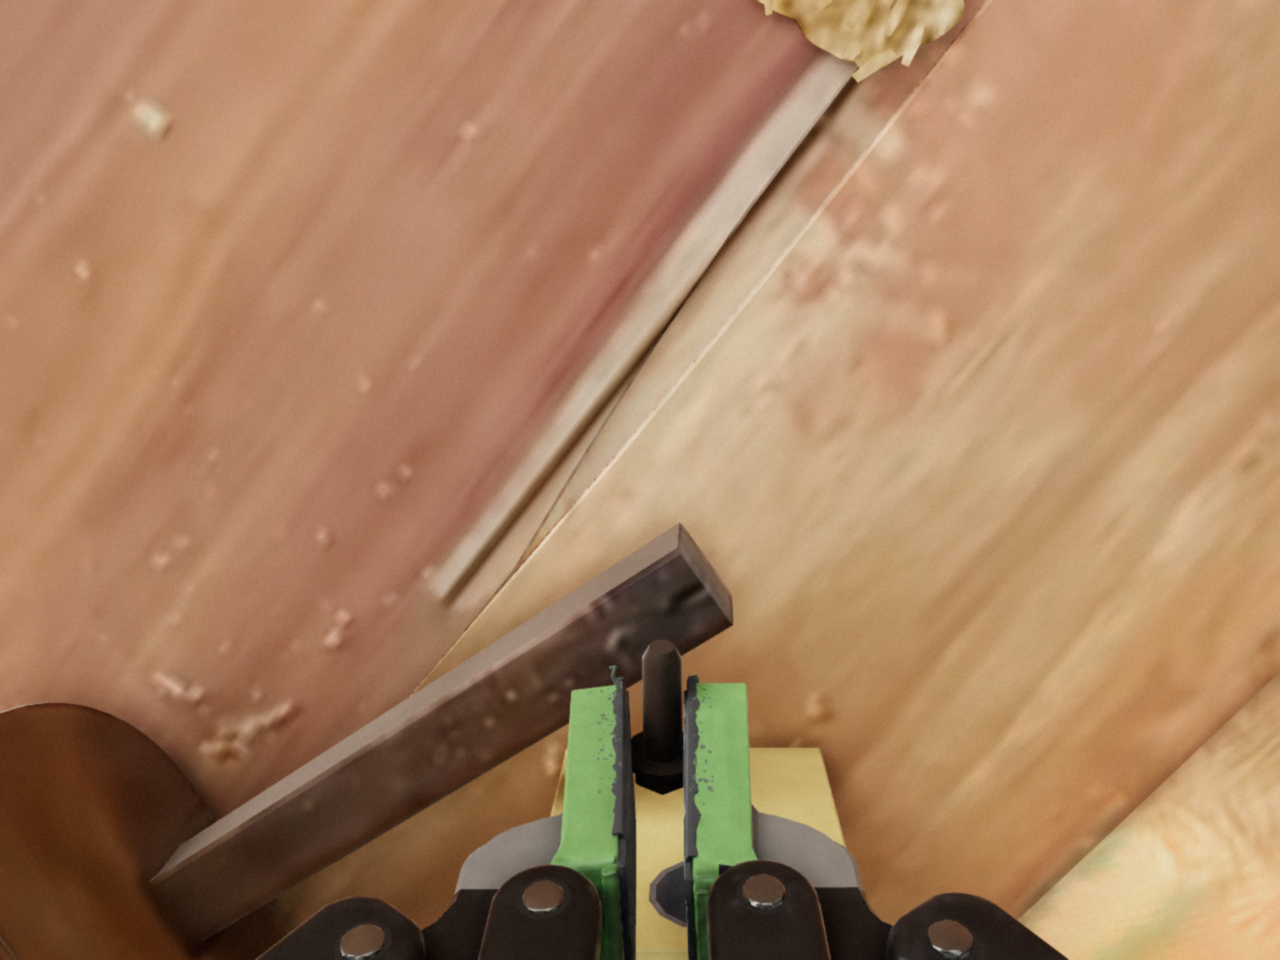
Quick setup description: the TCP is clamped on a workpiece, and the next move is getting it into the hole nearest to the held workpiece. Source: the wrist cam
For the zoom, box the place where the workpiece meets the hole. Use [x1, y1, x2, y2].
[400, 410, 950, 960]
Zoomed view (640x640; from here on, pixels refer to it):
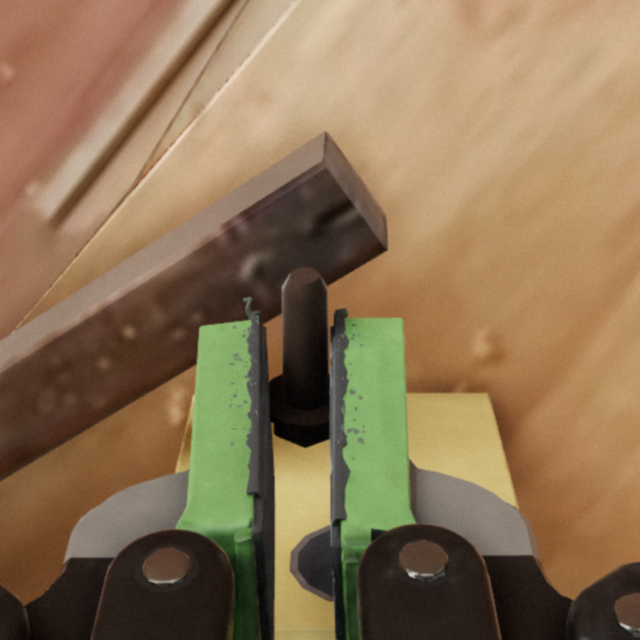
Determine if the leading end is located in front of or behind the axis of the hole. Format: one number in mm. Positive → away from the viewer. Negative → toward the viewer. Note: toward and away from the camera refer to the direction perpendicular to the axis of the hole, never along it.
-6
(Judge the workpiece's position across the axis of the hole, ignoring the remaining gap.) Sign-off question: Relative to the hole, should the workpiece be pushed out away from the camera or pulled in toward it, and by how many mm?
Out away from the camera, 6 mm
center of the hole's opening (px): (358, 561)
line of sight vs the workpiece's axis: 50°
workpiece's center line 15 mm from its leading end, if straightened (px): (303, 316)
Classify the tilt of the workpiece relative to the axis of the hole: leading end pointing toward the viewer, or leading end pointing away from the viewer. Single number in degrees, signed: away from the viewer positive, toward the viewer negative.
11
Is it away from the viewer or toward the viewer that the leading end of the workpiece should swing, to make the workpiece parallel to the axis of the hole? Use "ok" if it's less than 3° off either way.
toward
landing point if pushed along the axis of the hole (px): (309, 589)
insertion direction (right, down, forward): [0.03, 0.97, 0.22]
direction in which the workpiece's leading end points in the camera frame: [0.02, 0.91, 0.40]
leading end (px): (306, 425)
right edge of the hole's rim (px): (419, 561)
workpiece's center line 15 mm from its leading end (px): (305, 327)
